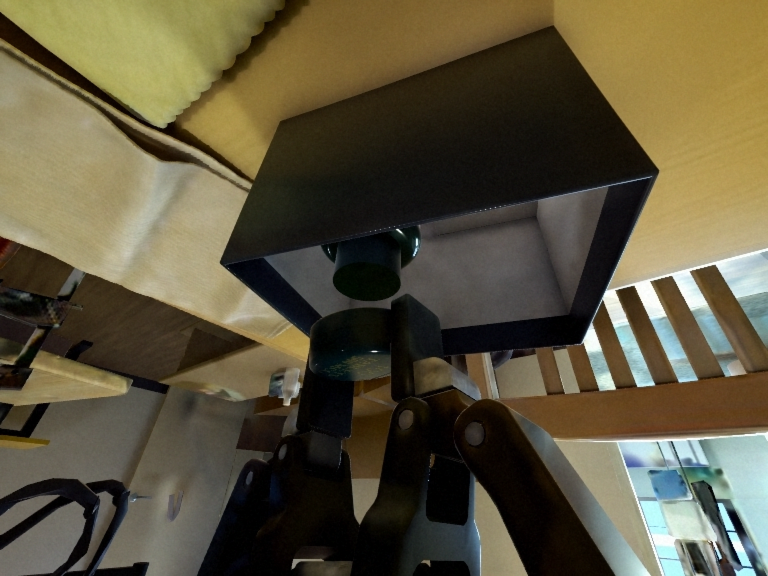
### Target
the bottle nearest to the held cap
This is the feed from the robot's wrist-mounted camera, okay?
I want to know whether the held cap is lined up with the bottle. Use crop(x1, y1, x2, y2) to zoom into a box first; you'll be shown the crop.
crop(200, 200, 430, 430)
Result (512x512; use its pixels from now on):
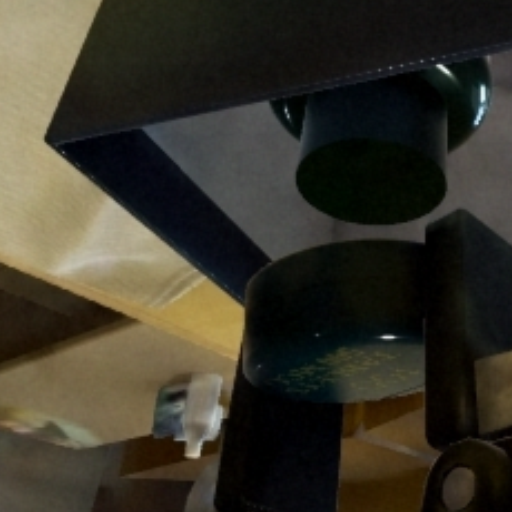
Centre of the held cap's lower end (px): (359, 286)
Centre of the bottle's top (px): (371, 185)
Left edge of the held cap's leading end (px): (245, 294)
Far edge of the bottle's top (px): (367, 225)
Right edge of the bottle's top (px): (446, 192)
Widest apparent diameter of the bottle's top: 152 px
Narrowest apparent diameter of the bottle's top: 86 px
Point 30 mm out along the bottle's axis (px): (360, 323)
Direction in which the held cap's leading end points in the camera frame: [-0.11, -0.86, 0.49]
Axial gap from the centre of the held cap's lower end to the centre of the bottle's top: 25 mm
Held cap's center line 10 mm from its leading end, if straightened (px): (354, 340)
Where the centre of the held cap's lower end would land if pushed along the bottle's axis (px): (369, 170)
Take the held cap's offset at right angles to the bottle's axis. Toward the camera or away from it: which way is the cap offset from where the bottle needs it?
Toward
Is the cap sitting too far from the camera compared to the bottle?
No
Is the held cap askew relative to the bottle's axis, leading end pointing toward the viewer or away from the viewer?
Toward
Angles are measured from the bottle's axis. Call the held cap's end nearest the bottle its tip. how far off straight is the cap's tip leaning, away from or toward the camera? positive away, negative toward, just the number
-4°
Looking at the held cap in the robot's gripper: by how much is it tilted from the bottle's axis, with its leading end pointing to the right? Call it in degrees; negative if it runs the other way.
-9
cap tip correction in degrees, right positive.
9
